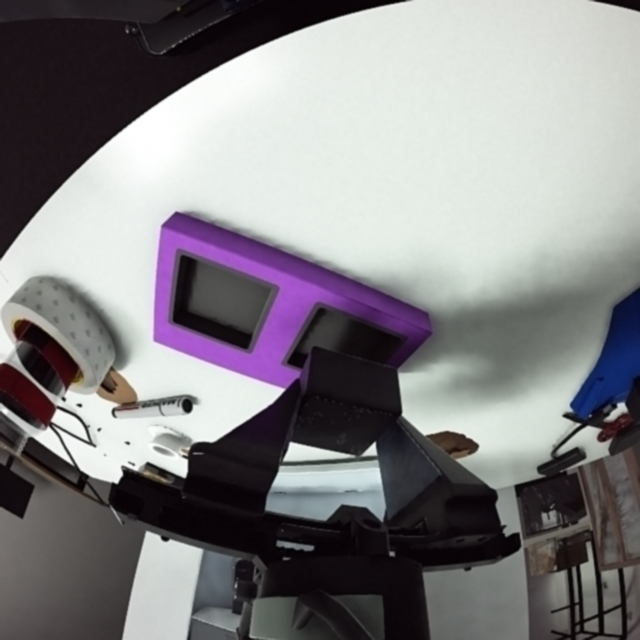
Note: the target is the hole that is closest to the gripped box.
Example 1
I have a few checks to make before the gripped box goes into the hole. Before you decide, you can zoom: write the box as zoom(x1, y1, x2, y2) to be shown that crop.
zoom(230, 240, 450, 460)
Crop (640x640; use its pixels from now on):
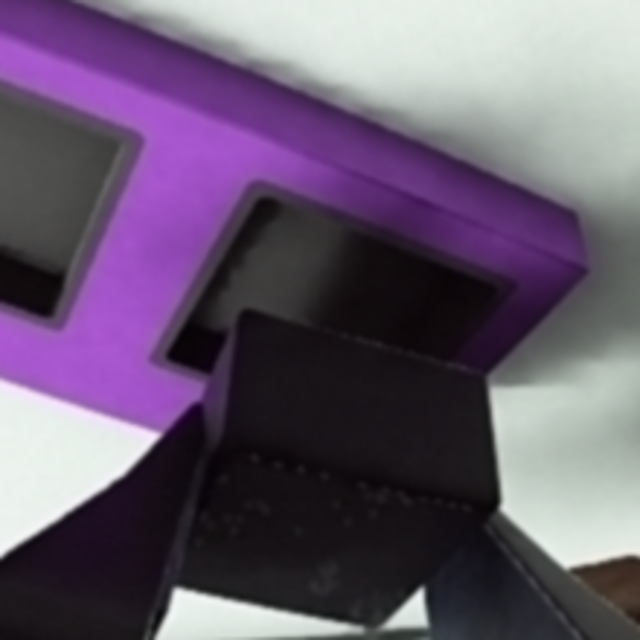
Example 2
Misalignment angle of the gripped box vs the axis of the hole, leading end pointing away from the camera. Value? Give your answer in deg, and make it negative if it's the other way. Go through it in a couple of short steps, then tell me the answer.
Leading end at (321, 419)
30 mm back along its center line: (315, 551)
If it were straight, that would be at (313, 556)
The difference has a component of 4.5 px closer to the camera
At about 2.56 px/mm, that's 4.5 / 2.56 = 1.8 mm
Its rear end leans asin(1.8 / 30) = 3° that way, so its leading end points farther from the camera
=> +3
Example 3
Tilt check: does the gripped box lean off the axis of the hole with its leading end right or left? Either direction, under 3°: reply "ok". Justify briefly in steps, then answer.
Leading end at (321, 419)
30 mm back along its center line: (315, 551)
If it were straight, that would be at (313, 556)
The difference has a component of 1.2 px right
At about 5.73 px/mm, that's 1.2 / 5.73 = 0.2 mm
Its rear end leans asin(0.2 / 30) = 0° that way
=> ok
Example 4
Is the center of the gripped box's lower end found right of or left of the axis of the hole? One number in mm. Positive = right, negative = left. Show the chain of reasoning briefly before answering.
Leading end at (321, 419), hole at (323, 326)
Gap along the axis ≈ 17.0 mm
Pushed straight in, it lands at (324, 352)
Its miss has a component of 2.3 px right
Scale that way ≈ 4.91 px/mm
Offset = 2.3 / 4.91 = 0.5 mm
=> +0.5
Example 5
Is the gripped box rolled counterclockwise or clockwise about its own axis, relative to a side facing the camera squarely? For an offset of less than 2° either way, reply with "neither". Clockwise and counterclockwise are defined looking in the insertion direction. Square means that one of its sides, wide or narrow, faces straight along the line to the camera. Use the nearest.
clockwise
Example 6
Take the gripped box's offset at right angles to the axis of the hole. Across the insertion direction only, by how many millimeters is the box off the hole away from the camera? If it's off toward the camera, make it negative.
+8.2 mm
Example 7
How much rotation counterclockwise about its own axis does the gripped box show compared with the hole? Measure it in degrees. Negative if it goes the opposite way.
+6
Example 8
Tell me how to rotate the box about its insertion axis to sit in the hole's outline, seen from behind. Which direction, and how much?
Clockwise, 6 degrees
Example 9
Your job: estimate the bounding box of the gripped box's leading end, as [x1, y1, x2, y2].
[171, 300, 490, 510]
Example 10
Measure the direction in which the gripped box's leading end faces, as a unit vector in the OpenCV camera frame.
[0.08, -0.64, 0.77]
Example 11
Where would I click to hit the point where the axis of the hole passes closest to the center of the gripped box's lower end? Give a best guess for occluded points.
(320, 394)
